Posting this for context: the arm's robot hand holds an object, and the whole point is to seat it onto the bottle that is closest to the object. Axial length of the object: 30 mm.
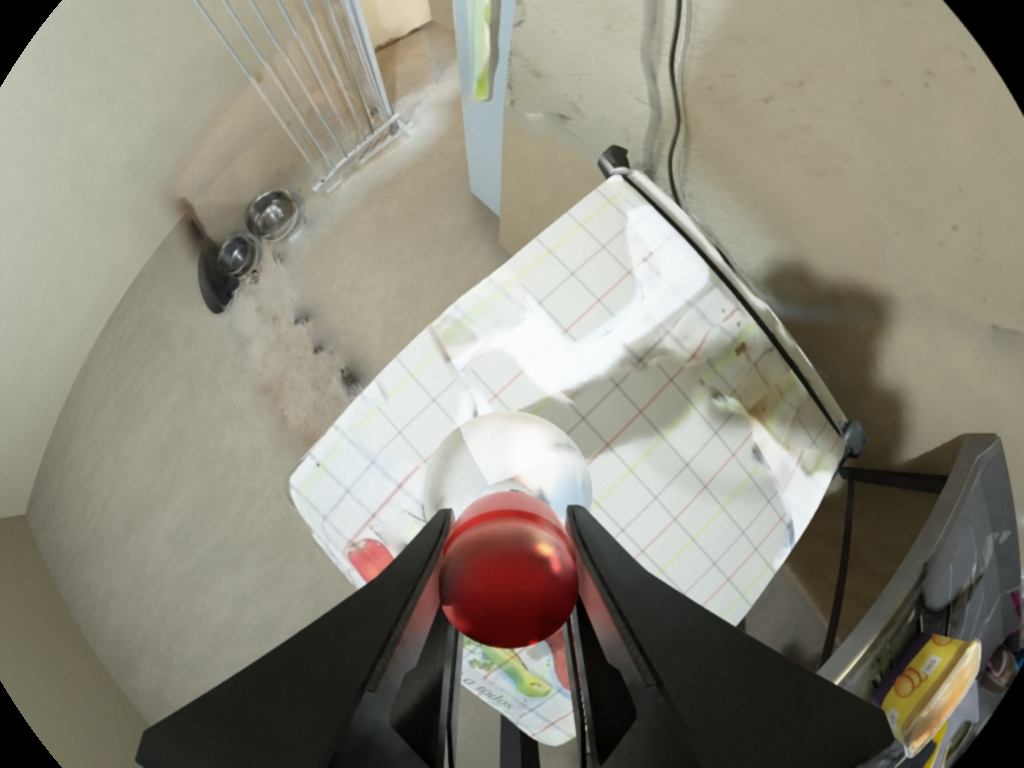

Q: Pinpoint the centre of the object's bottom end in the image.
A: [508, 545]
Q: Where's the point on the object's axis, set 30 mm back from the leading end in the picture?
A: [508, 595]
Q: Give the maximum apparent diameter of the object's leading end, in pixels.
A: 114 px
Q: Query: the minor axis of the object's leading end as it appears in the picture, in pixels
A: 105 px
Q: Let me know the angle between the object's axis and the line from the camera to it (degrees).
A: 18 deg
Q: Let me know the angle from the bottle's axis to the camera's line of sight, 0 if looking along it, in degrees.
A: 15 deg
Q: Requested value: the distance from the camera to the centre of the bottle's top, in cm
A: 12.8 cm
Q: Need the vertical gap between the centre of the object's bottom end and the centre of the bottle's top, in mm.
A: 26.5 mm
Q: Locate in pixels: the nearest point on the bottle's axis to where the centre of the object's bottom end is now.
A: [507, 551]
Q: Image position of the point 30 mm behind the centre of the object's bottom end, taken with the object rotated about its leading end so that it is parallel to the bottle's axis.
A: [509, 596]
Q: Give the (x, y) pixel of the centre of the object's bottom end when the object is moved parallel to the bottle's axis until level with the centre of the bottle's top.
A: [508, 518]
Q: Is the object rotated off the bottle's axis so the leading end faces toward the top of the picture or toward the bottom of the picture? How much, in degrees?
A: 0 deg
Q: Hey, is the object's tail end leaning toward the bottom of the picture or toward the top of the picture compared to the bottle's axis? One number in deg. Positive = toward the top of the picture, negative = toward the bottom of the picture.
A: 0
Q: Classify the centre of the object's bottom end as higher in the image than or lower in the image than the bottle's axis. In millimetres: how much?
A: Higher, 1.6 mm
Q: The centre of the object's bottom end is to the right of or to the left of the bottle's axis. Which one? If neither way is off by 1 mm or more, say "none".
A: none
